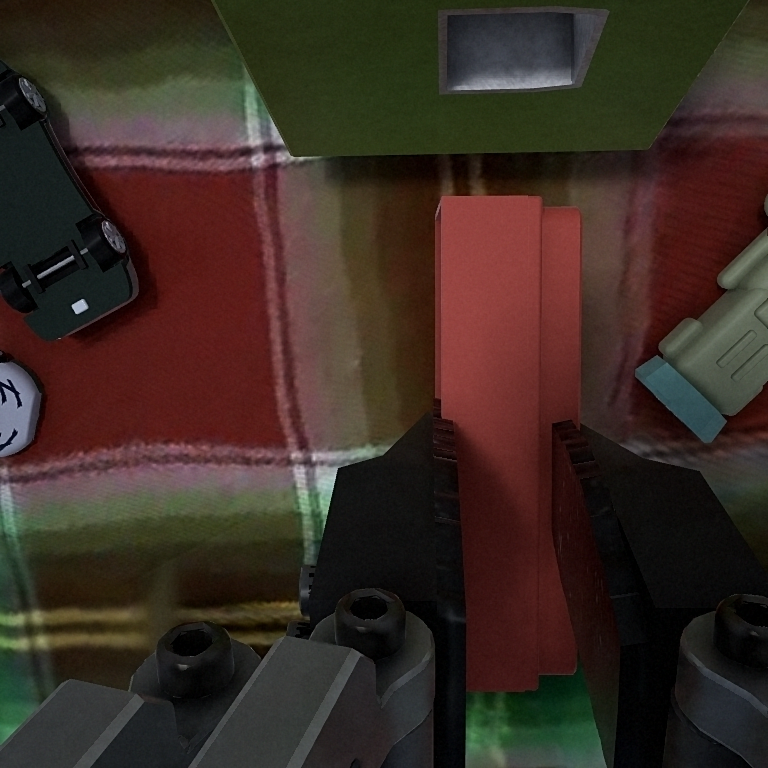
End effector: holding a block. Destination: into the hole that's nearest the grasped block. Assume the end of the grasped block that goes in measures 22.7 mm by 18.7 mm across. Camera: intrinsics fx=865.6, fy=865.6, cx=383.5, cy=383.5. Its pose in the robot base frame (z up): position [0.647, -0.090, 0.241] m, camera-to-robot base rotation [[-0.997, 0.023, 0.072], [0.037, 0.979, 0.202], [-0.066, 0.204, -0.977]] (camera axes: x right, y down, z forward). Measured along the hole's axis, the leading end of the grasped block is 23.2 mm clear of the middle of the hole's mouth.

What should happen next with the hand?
Tilt the block's tail end 9 degrees nearer to the camera, pivoting on its leading end. Roll it 3 degrees anticlockwise, as seen from its tail end. Shift the block 2.0 mm to the right and 1.6 mm further from the camera. Then push it straight in.

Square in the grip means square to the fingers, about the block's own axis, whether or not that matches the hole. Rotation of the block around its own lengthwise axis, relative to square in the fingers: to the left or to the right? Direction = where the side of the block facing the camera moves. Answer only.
Right

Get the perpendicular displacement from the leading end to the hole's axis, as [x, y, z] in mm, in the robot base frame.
[-2.1, 0.5, -1.4]

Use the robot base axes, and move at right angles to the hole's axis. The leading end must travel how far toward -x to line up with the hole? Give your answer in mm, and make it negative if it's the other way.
2.1

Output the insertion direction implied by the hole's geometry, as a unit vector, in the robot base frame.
[-0.02, -0.96, -0.28]

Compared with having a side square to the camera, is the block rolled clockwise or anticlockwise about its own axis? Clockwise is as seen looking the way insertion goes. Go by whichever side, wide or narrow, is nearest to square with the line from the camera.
Clockwise
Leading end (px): (503, 206)
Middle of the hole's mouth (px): (515, 54)
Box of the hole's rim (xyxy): [446, 10, 600, 90]
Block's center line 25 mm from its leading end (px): (502, 380)
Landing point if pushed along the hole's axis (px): (501, 50)
